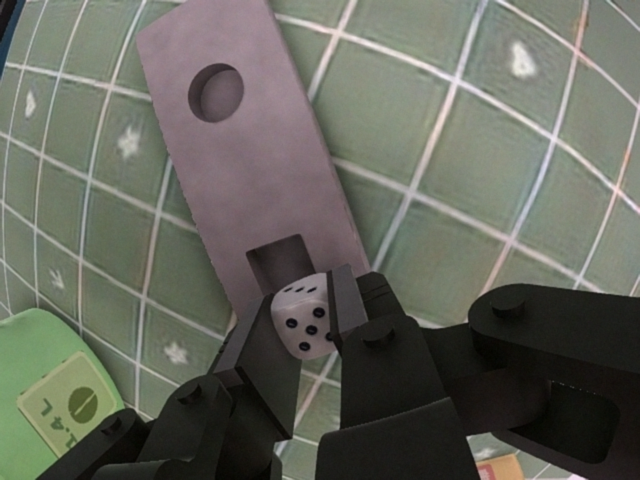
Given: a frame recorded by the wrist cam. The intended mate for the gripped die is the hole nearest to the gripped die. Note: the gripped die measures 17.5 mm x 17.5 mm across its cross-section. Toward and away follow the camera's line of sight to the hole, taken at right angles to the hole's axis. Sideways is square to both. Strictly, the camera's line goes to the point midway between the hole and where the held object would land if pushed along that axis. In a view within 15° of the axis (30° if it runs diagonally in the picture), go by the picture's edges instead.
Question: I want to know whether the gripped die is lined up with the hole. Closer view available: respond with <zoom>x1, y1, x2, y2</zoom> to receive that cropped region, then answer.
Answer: <zoom>190, 70, 470, 350</zoom>
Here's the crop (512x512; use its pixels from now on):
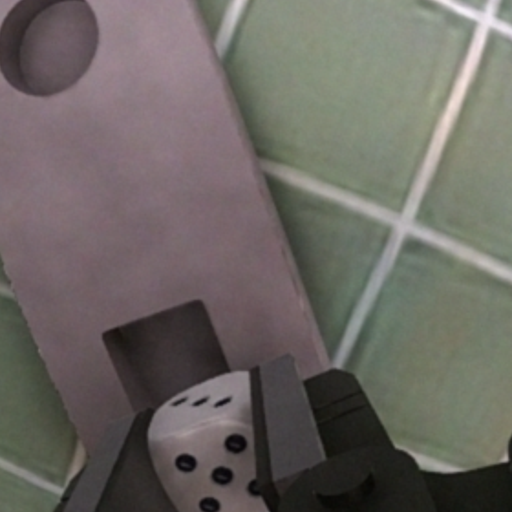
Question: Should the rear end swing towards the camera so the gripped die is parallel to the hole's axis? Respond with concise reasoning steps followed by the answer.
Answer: Leading end at [225, 425]
10 mm back along its center line: [223, 452]
If it were straight, that would be at [217, 453]
The difference has a component of 3.6 px towards the camera
At about 5.75 px/mm, that's 3.6 / 5.75 = 0.6 mm
Its rear end leans asin(0.6 / 10) = 3° that way, so its leading end points away from the camera
=> no
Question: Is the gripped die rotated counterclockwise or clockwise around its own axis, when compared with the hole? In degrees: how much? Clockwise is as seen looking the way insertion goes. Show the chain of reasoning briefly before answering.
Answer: Across its leading end, its midline runs from [179, 443] to [274, 405]
Matched to the hole, that would run from [177, 440] to [275, 408]
So it's rolled about 4° counterclockwise
=> 4 deg counterclockwise
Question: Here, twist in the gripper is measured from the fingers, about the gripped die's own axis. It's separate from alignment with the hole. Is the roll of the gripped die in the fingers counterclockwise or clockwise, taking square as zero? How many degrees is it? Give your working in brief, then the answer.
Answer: Across its leading end, its midline runs from [179, 443] to [274, 405]
Square in the fingers, that would run from [178, 442] to [274, 406]
So it's rolled about 1° counterclockwise
=> 1 deg counterclockwise
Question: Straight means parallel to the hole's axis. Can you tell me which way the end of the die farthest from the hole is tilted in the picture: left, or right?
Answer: Right
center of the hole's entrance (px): [170, 367]
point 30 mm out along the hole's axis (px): [126, 434]
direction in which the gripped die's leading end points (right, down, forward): [0.01, -0.23, 0.97]
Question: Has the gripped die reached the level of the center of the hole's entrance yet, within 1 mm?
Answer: no
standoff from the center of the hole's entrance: 18.6 mm
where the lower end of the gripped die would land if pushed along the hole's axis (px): [238, 384]
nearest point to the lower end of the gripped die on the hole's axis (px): [146, 404]
